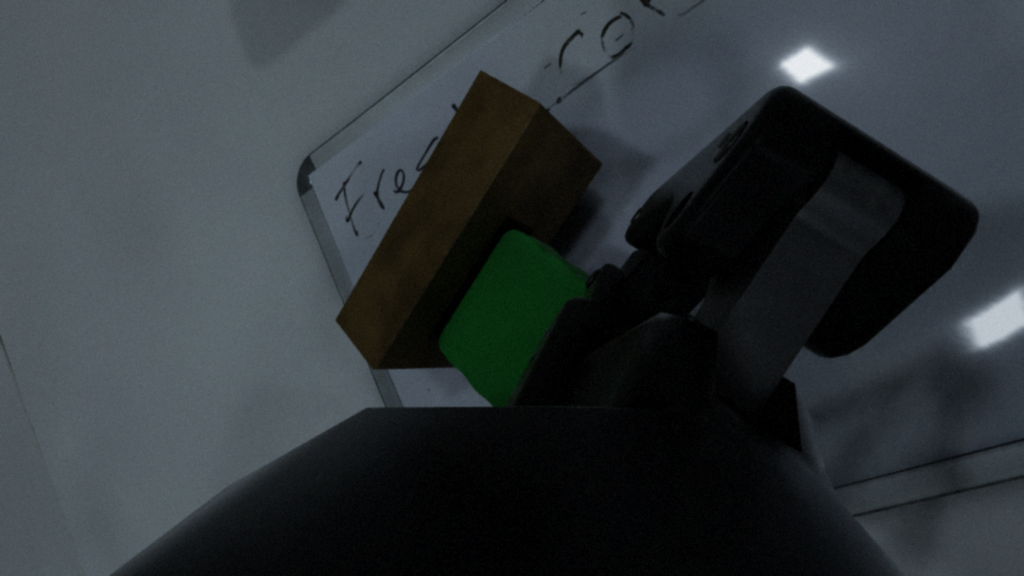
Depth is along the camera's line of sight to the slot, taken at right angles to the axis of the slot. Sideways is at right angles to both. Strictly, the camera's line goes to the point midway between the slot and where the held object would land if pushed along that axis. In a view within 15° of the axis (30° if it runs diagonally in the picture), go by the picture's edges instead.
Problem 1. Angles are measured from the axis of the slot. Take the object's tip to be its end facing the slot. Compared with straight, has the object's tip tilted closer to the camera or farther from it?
Farther from the camera.

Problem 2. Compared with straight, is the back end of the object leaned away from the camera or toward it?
Toward the camera
